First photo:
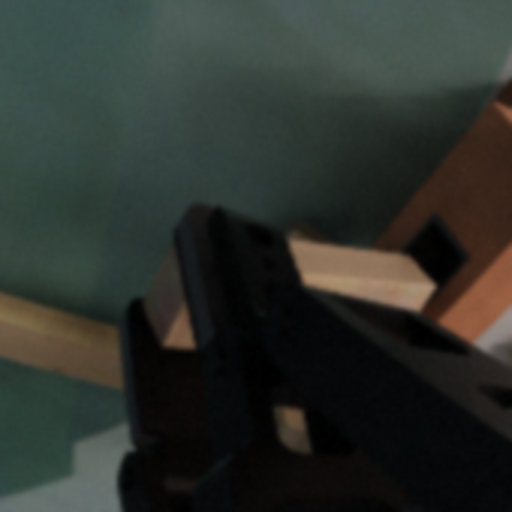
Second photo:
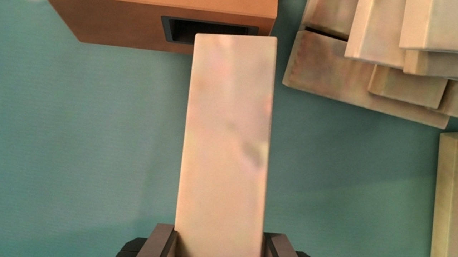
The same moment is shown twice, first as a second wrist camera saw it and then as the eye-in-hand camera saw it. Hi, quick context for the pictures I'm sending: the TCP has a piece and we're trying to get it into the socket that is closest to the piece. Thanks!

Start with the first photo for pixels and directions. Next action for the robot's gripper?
Swing the piece's back end 2° toward the bottom of the picture and 3° nearer to the camera, pivoting on its leading end. Twist it 9° clockwise, as seen from its back end. Move the piece 10 mm toward the top of the picture and 4 mm nearer to the camera. Then slide it straight in.
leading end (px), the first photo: (400, 303)
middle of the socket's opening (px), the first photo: (420, 270)
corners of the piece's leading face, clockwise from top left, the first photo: (408, 254), (438, 286), (392, 351), (365, 318)
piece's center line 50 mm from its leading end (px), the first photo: (261, 294)
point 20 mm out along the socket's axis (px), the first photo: (375, 268)
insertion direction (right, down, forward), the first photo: [0.68, 0.20, 0.70]
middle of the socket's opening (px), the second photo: (209, 34)
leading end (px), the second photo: (237, 43)
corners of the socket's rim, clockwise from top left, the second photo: (168, 18), (251, 28), (246, 49), (172, 40)
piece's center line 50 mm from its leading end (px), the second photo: (223, 202)
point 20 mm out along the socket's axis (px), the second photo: (203, 92)
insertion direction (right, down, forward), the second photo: [0.09, -0.97, 0.21]
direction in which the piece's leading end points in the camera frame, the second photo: [0.09, -0.98, 0.15]
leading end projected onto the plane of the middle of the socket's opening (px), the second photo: (238, 31)
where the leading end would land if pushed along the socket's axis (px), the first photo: (409, 303)
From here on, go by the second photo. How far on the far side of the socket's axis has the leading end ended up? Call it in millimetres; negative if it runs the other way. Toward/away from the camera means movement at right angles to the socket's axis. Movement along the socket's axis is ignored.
-5
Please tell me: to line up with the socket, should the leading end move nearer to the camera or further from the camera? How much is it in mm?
further, 5 mm
